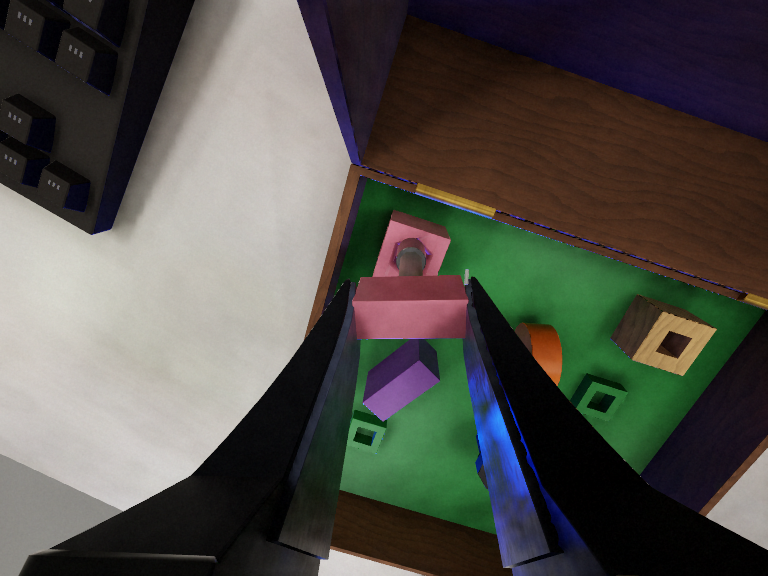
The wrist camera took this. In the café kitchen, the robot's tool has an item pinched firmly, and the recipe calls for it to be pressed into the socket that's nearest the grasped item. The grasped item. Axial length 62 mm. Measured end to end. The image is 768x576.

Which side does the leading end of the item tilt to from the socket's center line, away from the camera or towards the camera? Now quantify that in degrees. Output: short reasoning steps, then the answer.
Leading end at (411,250)
50 mm back along its center line: (410,301)
If it were straight, that would be at (411,297)
The difference has a component of 4.2 px away from the camera
At about 3.18 px/mm, that's 4.2 / 3.18 = 1.3 mm
Its rear end leans asin(1.3 / 50) = 1° that way, so its leading end points towards the camera
So: Towards, 1°

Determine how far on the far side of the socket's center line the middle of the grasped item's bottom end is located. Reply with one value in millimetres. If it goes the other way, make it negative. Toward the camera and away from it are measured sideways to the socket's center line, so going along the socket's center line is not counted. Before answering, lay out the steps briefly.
Leading end at (411,250), socket at (410,259)
Gap along the axis ≈ 1.0 mm
Pushed straight in, it lands at (411,250)
Its miss has a component of 8.9 px towards the camera
Scale that way ≈ 2.32 px/mm
Offset = 8.9 / 2.32 = 3.8 mm
So: -3.8

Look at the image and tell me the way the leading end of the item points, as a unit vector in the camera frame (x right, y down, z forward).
[0.07, -0.38, 0.92]

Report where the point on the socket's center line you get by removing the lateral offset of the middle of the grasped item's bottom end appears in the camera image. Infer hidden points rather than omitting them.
(410,259)

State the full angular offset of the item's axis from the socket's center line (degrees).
2°
